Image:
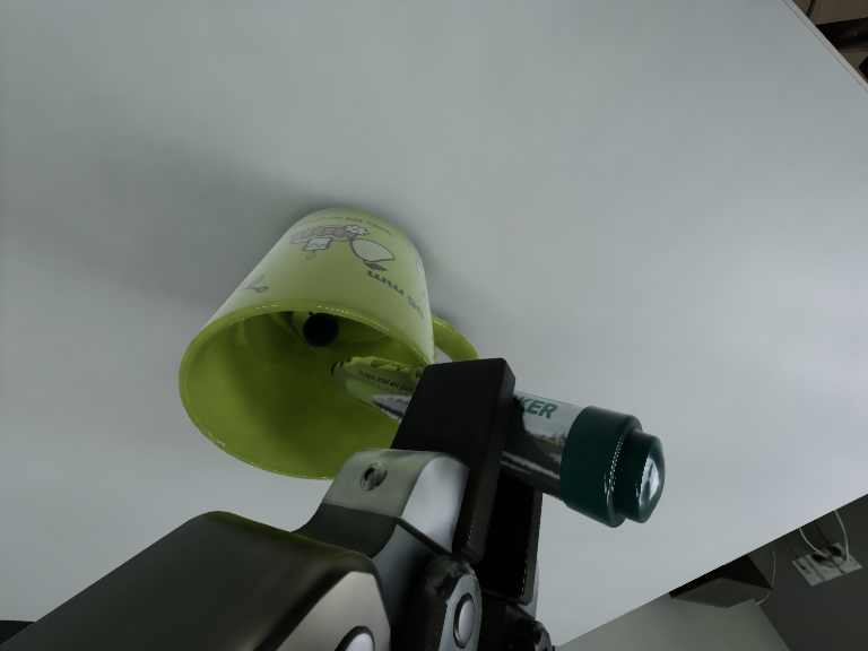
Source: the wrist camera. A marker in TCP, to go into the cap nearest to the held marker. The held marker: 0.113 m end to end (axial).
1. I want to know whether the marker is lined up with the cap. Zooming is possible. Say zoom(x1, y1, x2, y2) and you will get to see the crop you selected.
zoom(270, 290, 410, 430)
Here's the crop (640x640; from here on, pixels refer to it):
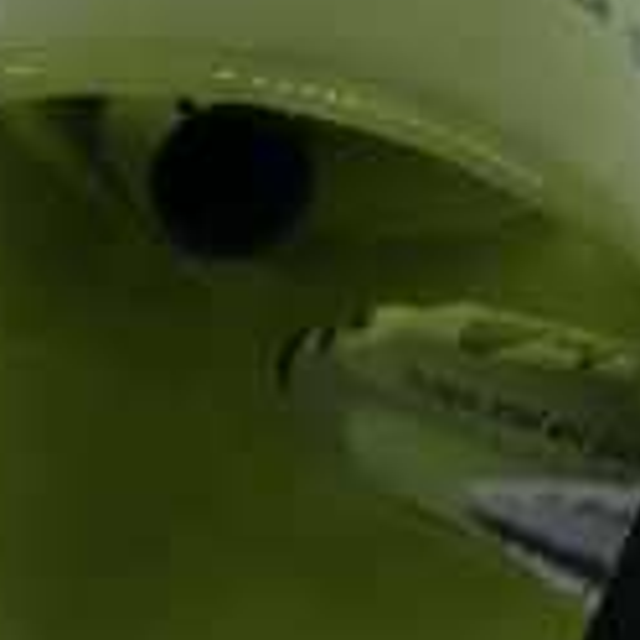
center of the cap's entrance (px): (233, 182)
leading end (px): (294, 359)
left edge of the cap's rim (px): (160, 192)
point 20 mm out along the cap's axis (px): (294, 227)
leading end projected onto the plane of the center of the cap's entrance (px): (185, 255)
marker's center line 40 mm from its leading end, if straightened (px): (487, 544)
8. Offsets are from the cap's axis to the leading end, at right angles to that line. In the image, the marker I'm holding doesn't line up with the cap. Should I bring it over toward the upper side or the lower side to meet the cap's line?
upper
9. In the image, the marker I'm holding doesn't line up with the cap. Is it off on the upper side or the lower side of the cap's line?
lower
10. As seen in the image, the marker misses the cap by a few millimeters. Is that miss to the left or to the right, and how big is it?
To the left, 5.7 mm
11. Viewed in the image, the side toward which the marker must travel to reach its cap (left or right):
Right
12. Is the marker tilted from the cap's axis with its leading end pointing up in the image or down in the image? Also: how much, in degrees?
down, 6 degrees
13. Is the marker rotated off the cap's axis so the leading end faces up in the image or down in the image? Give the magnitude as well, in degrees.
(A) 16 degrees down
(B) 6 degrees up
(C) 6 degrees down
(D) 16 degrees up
C
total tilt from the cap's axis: 11 degrees
